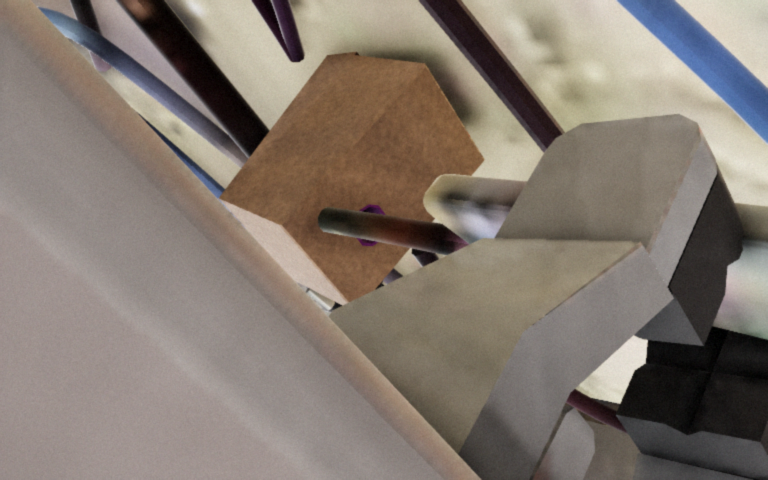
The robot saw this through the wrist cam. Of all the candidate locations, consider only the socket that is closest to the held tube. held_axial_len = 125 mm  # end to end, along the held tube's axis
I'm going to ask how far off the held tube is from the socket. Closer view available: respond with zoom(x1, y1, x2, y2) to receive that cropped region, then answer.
zoom(230, 110, 440, 320)
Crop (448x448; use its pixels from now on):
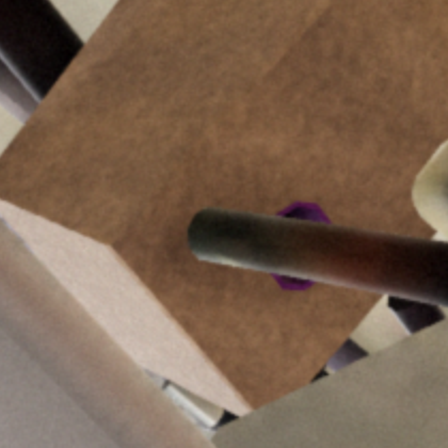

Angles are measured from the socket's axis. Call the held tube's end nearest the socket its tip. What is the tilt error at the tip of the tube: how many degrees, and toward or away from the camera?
2° away from the camera

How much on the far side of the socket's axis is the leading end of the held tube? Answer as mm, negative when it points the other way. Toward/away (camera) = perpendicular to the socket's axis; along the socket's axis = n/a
-13

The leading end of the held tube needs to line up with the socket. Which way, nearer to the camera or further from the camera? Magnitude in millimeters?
Further, 13 mm

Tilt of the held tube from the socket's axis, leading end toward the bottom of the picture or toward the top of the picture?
Down

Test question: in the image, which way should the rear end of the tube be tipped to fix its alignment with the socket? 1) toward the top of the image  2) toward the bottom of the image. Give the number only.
2

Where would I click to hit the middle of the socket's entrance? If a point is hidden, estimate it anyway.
(300, 246)

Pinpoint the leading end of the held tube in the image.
(208, 233)

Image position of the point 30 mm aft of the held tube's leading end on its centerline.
(414, 274)

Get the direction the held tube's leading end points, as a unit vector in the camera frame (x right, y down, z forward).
[-0.60, -0.13, 0.79]

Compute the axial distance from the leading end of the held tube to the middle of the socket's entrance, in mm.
3 mm

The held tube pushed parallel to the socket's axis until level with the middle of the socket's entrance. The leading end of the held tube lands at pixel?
(189, 225)
